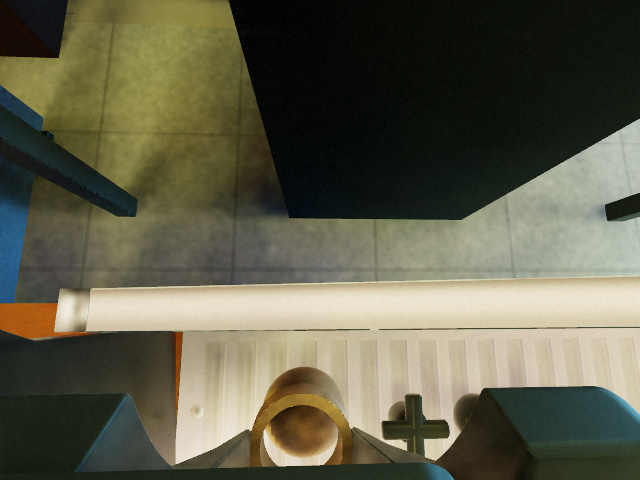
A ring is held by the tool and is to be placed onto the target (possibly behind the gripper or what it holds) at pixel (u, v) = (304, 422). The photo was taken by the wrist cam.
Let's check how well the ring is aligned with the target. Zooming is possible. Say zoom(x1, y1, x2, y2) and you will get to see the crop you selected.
zoom(220, 310, 390, 480)
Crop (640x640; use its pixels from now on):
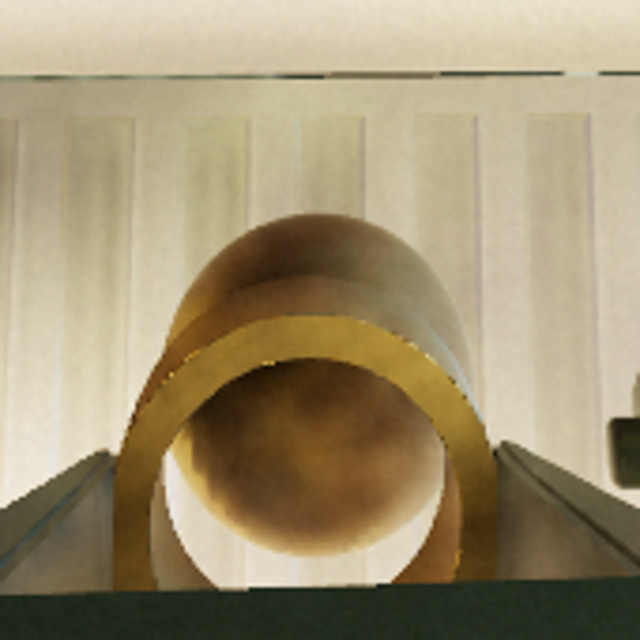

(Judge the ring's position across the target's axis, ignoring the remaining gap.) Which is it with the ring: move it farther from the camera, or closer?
Move it closer to the camera, 3.5 mm.

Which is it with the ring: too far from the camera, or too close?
Too far from the camera, 3.5 mm.

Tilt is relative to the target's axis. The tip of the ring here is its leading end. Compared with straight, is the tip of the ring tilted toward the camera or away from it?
The tip is tilted 3° toward the camera.

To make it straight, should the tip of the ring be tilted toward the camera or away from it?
The tip should be tilted 3° away from the camera.

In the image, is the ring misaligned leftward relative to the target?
Yes

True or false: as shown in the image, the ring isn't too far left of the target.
False

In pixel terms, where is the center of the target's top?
(318, 423)

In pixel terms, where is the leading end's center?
(305, 463)

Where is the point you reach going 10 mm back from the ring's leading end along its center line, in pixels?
(305, 500)

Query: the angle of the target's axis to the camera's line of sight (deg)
16

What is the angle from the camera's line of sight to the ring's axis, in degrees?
20

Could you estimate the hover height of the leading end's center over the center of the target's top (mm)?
2.5

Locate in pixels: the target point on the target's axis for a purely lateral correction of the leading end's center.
(319, 430)

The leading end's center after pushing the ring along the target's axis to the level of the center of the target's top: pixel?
(305, 456)

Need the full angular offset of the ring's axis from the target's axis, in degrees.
3
